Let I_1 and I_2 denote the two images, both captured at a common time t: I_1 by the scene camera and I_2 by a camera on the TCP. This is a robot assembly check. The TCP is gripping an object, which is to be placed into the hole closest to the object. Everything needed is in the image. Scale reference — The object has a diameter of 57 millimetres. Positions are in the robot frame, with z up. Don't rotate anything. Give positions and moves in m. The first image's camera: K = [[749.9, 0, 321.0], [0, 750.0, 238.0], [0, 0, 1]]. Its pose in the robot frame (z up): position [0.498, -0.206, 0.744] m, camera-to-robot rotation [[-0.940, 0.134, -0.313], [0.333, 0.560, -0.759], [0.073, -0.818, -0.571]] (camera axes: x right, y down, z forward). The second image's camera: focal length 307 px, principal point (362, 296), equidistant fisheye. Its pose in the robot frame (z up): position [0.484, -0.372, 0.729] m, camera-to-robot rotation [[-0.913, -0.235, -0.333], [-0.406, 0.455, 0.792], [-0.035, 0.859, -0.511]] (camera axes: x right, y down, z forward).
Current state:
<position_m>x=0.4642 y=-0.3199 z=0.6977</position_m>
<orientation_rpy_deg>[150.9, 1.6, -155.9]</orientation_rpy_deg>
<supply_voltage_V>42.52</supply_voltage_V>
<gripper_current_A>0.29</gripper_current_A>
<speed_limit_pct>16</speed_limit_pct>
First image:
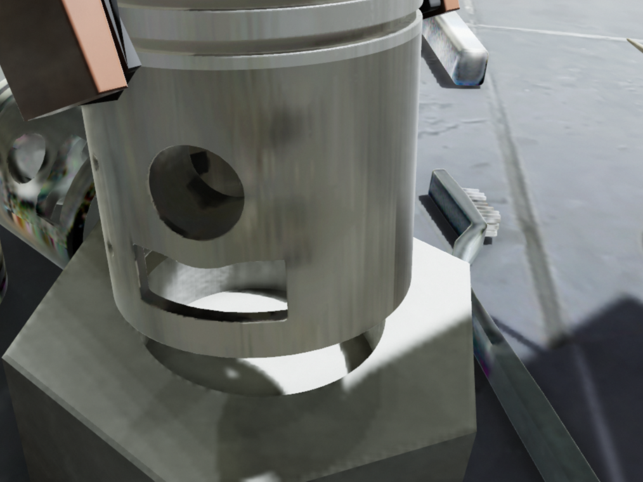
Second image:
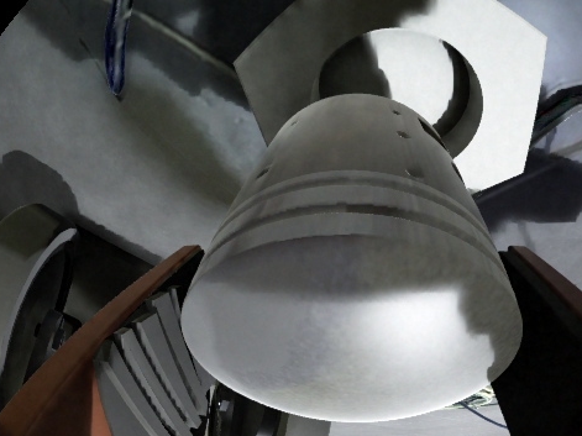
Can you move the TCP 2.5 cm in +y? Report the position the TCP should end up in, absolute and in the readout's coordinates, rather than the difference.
x=0.4642 y=-0.2949 z=0.6977
